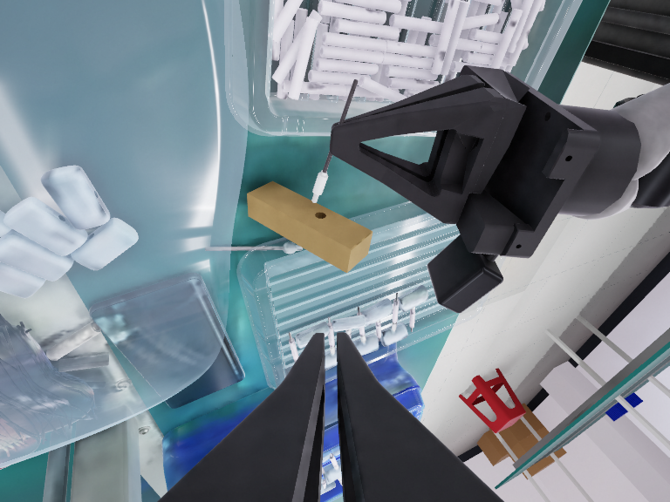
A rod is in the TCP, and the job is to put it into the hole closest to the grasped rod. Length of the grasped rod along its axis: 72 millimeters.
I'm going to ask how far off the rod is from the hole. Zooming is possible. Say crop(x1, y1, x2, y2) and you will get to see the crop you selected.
crop(250, 150, 350, 250)
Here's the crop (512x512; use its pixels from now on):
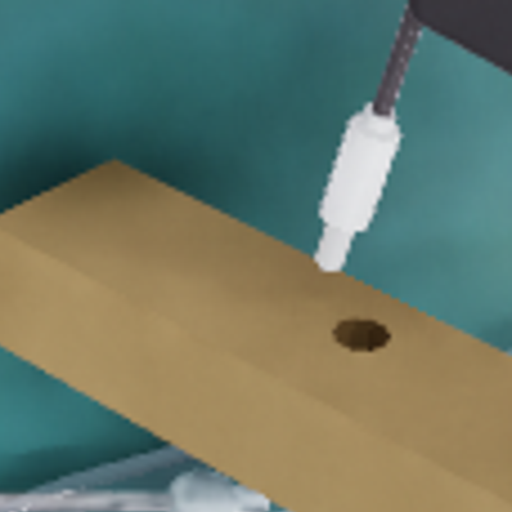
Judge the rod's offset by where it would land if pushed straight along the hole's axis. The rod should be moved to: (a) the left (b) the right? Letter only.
b
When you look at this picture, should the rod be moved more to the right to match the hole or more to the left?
right
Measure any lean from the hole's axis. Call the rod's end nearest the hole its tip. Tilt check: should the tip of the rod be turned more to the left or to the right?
right
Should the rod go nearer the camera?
Yes
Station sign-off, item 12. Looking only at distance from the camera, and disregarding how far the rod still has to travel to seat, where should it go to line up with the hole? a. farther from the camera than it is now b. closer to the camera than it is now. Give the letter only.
b
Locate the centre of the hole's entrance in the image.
(361, 334)
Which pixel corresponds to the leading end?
(327, 265)
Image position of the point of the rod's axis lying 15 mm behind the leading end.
(365, 157)
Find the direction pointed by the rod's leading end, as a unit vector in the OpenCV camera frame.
[-0.32, 0.72, 0.61]
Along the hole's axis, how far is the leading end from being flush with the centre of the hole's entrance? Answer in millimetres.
6.9 mm
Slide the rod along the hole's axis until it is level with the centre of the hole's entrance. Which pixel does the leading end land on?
(323, 313)
